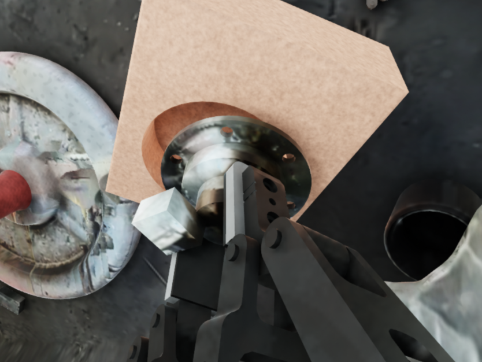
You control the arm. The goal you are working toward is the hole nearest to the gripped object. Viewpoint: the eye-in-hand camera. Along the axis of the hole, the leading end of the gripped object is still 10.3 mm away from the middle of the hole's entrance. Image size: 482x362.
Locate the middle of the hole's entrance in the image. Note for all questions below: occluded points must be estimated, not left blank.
[212, 163]

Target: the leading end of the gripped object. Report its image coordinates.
[234, 176]

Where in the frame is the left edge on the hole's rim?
[141, 148]

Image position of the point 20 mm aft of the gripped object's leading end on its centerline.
[229, 208]

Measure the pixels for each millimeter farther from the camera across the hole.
1.4

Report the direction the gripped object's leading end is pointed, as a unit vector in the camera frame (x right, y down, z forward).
[0.15, -0.63, 0.76]

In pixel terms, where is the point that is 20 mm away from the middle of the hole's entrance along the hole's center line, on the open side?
[205, 192]

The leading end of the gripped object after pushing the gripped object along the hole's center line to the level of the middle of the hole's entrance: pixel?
[237, 162]

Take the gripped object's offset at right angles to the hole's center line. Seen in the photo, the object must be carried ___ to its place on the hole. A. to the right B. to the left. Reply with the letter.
B

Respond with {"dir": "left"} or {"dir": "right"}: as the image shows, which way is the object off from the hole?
{"dir": "right"}

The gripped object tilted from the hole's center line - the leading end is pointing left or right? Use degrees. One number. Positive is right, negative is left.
0

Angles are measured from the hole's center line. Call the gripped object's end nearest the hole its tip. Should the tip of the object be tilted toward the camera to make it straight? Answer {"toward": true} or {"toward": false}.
{"toward": true}

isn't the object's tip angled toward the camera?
no

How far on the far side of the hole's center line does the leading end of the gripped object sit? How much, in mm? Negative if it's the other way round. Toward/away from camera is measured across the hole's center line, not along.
-4.6

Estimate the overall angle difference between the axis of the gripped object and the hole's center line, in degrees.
2

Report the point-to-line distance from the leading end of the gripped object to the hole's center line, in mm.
12.8
